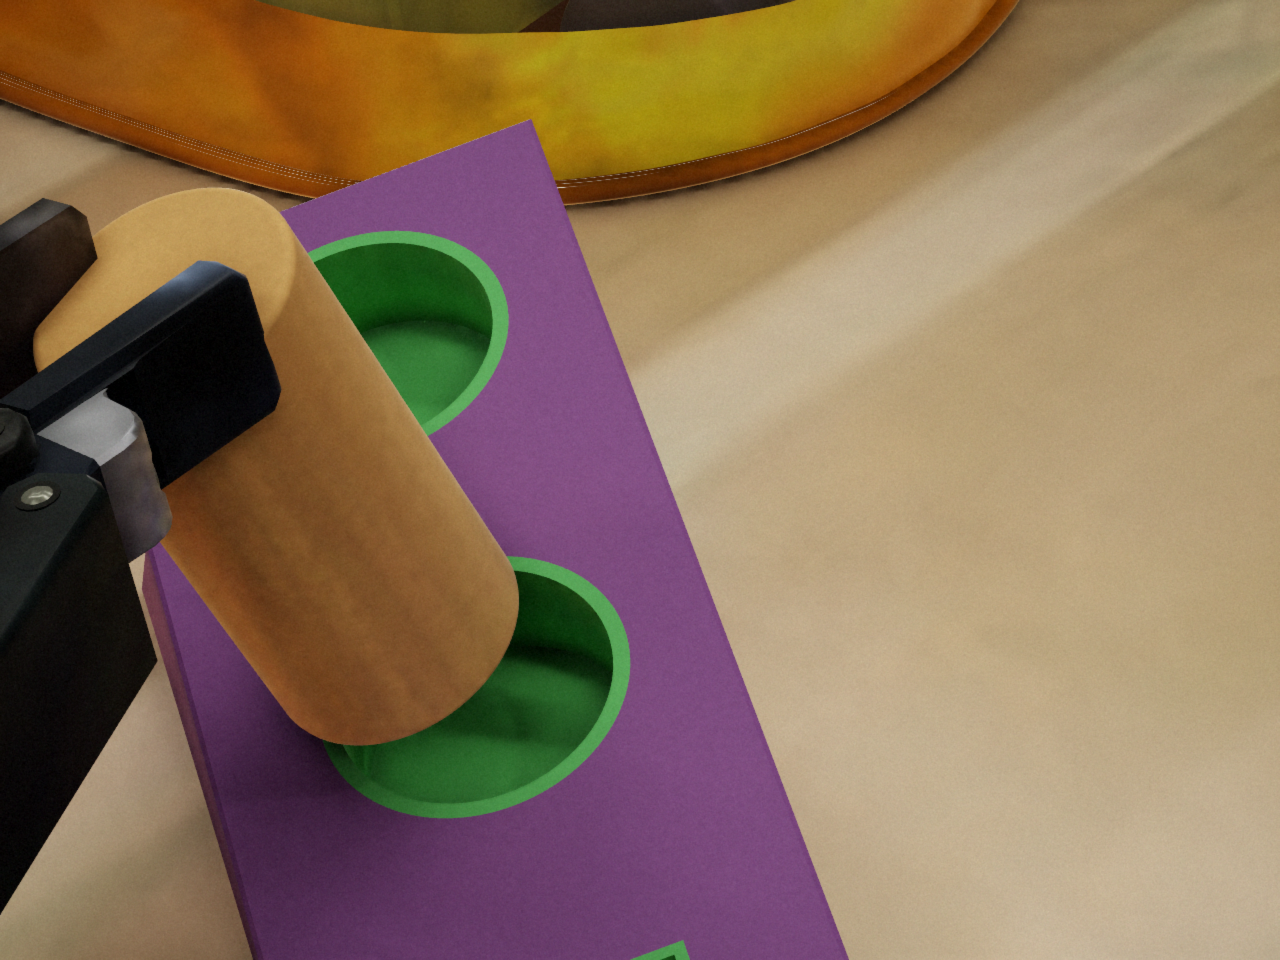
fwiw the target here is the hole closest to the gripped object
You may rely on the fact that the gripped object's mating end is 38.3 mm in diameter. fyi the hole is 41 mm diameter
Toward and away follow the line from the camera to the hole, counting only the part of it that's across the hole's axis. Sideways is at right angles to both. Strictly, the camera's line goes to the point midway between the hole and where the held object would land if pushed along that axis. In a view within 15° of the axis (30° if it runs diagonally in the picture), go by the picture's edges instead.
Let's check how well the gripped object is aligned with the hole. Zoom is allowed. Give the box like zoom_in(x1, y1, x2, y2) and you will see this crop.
zoom_in(0, 180, 780, 960)
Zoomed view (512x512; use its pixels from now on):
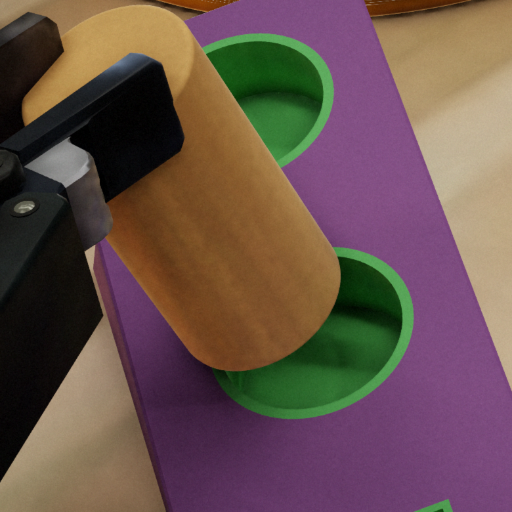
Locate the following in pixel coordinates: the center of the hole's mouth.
(310, 331)
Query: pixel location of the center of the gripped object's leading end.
(261, 299)
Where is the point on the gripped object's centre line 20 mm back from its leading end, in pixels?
(222, 244)
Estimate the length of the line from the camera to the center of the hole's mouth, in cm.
66.9 cm
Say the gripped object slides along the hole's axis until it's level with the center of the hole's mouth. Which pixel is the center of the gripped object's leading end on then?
(273, 327)
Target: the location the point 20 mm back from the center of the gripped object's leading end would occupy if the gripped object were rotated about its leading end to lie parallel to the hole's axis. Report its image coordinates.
(235, 242)
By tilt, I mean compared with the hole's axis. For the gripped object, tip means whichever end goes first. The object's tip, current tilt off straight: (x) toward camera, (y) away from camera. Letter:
x
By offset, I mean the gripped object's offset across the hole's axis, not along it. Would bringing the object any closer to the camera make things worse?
No
